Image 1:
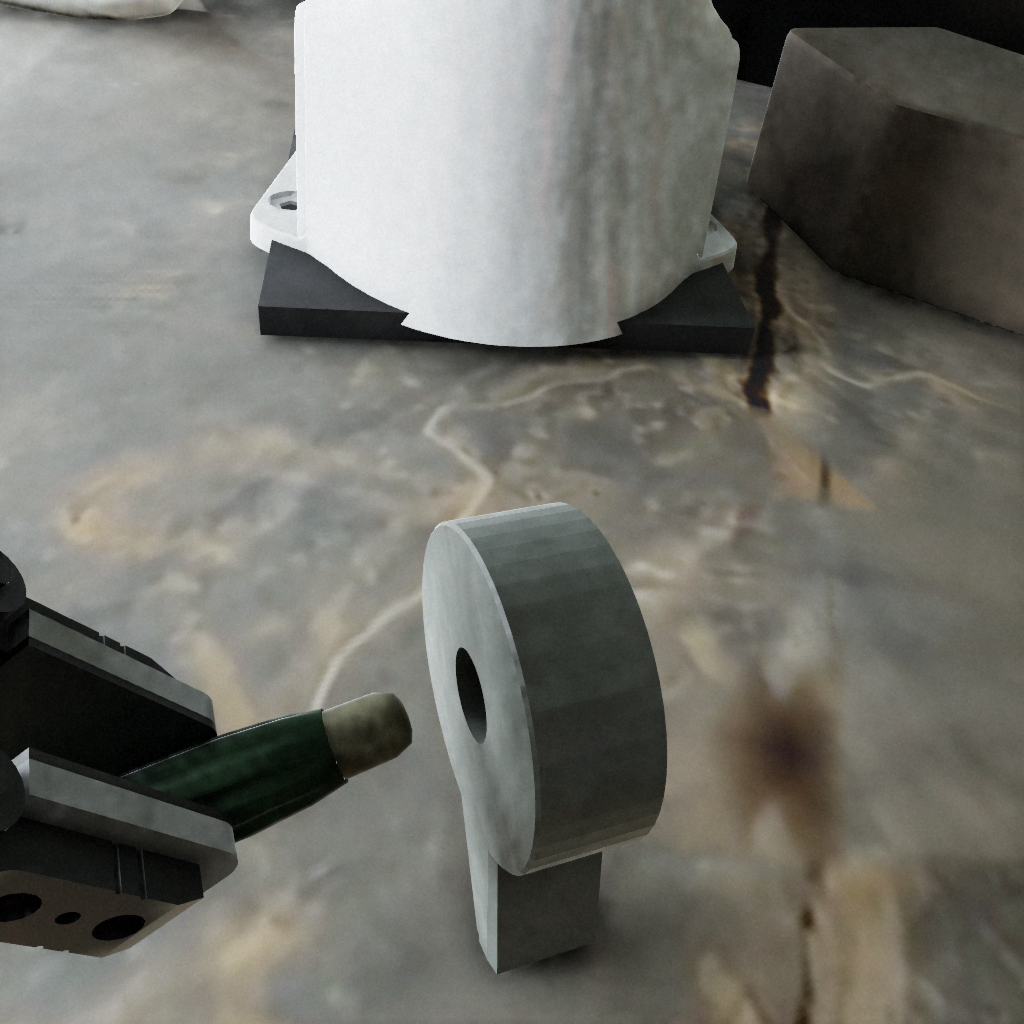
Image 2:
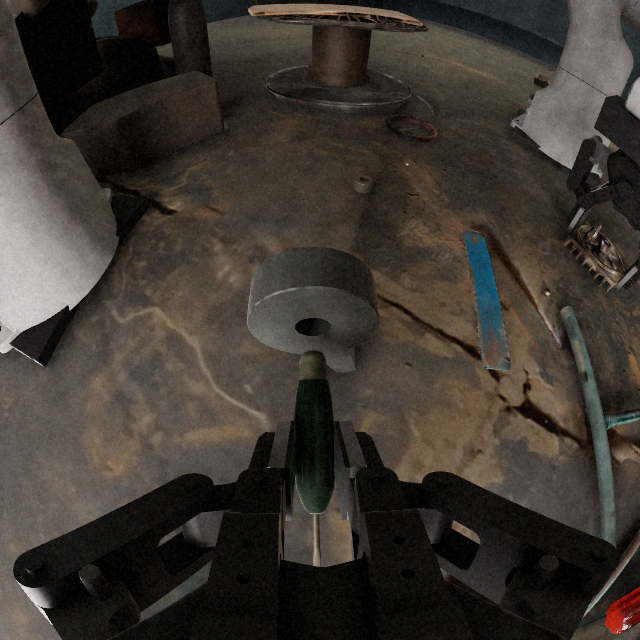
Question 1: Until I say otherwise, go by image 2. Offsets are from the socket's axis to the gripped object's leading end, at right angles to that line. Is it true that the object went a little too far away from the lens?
Yes
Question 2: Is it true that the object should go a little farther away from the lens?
No
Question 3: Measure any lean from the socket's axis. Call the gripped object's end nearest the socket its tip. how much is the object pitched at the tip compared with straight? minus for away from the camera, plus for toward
+15°
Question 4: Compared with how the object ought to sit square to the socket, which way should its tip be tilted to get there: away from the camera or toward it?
Away from the camera
